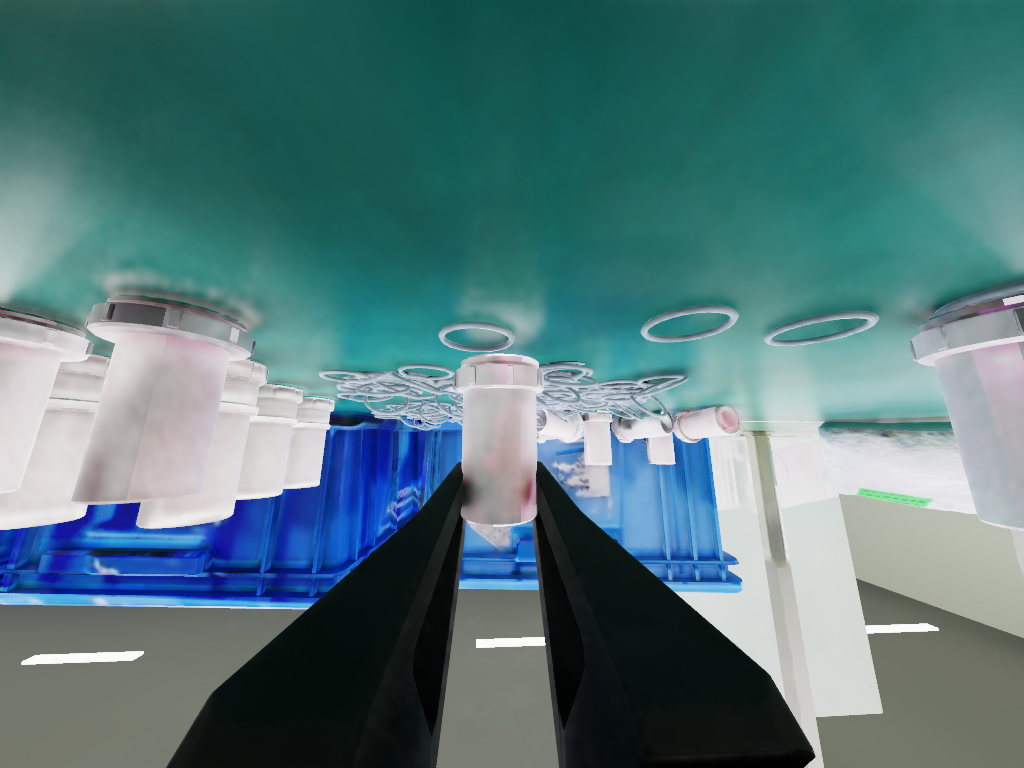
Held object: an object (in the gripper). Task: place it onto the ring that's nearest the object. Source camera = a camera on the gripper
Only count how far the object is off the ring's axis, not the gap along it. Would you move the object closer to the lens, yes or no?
Yes
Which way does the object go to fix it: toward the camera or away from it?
Toward the camera, 8 mm.
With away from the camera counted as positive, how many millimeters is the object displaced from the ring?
8 mm
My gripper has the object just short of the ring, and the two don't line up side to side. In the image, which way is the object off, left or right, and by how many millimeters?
Right, 8 mm
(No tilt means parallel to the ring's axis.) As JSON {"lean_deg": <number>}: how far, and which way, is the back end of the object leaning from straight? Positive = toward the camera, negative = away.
{"lean_deg": -4}
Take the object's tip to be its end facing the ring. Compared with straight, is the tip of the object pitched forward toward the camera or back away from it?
The tip is pitched forward toward the camera.
